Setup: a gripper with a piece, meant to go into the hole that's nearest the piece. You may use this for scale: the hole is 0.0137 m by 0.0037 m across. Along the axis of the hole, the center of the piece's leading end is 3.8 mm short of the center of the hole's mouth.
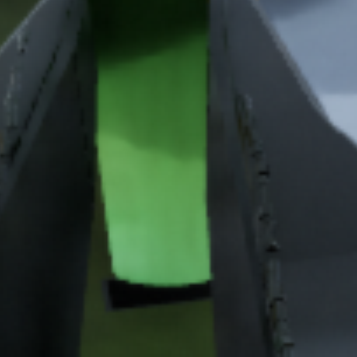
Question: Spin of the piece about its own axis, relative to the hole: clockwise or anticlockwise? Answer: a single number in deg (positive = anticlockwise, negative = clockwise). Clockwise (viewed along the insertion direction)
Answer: -10
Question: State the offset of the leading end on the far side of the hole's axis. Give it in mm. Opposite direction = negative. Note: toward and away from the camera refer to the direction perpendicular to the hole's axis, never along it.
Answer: -0.5
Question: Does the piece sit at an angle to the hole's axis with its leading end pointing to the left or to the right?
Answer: right
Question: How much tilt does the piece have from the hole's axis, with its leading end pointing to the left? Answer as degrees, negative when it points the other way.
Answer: -7
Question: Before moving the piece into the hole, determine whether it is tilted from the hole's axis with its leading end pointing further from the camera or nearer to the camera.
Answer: further
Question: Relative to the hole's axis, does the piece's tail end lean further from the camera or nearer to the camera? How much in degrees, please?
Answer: nearer, 7°
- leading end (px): (166, 277)
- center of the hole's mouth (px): (166, 288)
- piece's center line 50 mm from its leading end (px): (153, 96)
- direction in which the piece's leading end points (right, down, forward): [0.01, 0.54, 0.84]
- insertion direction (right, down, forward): [-0.14, 0.61, 0.78]
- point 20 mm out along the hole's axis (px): (190, 212)
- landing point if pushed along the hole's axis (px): (162, 291)
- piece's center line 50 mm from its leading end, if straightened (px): (236, 55)
